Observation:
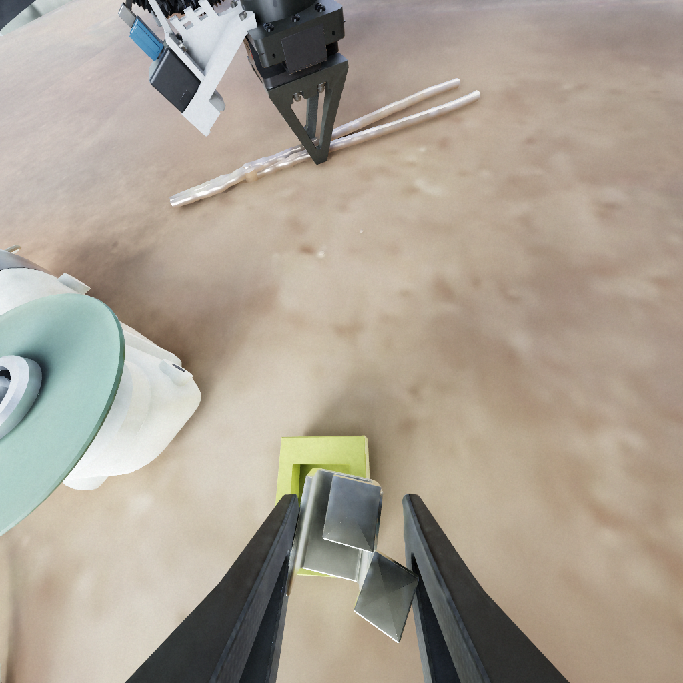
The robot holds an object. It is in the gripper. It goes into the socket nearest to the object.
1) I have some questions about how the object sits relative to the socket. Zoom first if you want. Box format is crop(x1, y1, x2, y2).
crop(260, 420, 450, 610)
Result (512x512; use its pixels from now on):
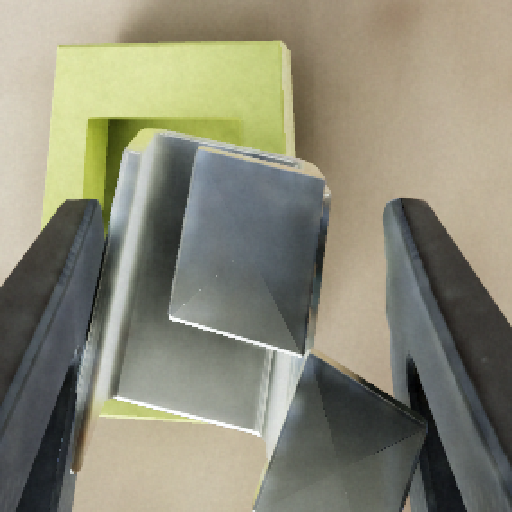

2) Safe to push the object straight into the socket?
No. Swing the object's tail end 7 degrees left and 6 degrees toward the top of the picture, pivoting on its leading end. Roll it 11 degrees counterclockwise, as seen from its tail end. Shift the object 10 mm left and 2 mm toward the top of the picture. Then slide it straight in.

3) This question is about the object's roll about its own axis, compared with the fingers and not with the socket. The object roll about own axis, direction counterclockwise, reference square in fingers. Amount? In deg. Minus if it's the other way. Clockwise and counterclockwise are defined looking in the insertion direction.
-10
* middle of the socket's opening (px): (160, 231)
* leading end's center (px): (208, 268)
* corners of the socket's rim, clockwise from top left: (87, 117), (241, 117), (245, 365), (71, 356)
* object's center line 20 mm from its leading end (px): (200, 334)
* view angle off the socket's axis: 16 degrees
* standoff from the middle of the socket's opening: 13 mm
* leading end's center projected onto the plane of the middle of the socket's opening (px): (222, 247)
